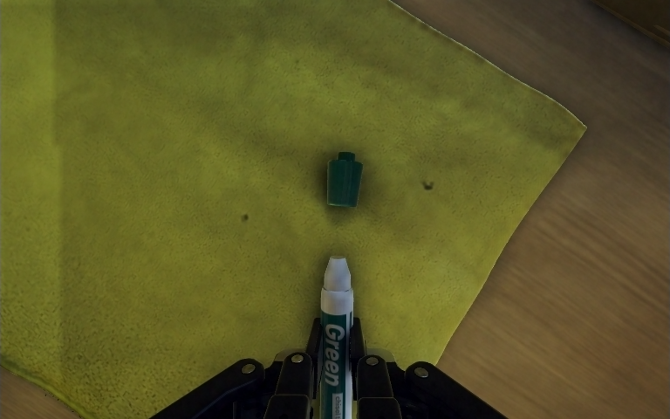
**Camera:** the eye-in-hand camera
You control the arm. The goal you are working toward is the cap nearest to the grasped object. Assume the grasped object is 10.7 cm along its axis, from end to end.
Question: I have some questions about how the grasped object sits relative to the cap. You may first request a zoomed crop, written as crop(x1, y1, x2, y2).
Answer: crop(270, 170, 440, 340)
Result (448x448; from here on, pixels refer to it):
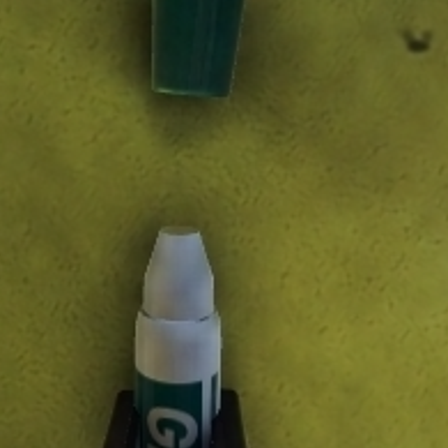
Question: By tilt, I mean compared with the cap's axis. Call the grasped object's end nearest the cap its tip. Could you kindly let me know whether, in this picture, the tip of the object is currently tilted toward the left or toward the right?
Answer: The tip is tilted toward the left.
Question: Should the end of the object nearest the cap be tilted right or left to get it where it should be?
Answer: right
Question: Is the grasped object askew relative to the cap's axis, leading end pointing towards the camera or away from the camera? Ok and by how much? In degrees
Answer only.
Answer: towards, 1°
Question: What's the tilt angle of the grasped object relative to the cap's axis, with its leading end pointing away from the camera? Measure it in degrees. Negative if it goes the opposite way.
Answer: -1
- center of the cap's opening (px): (191, 94)
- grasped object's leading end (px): (179, 230)
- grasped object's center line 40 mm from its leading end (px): (177, 419)
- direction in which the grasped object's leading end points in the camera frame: [0.01, -1.00, -0.05]
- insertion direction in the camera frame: [0.08, -1.00, -0.04]
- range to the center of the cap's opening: 12.8 cm
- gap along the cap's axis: 28.1 mm
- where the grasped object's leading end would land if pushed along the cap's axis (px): (190, 94)
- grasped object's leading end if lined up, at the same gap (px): (179, 230)
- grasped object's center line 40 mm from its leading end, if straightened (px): (163, 419)
